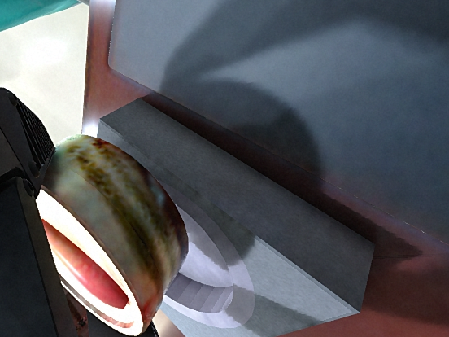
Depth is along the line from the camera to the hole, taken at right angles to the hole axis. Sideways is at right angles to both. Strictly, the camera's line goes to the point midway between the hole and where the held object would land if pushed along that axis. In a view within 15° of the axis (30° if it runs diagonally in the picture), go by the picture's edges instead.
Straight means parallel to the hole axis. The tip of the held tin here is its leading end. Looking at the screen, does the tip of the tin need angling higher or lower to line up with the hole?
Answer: Lower

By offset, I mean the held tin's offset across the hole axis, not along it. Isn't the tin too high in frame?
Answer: Yes

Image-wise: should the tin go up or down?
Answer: Down
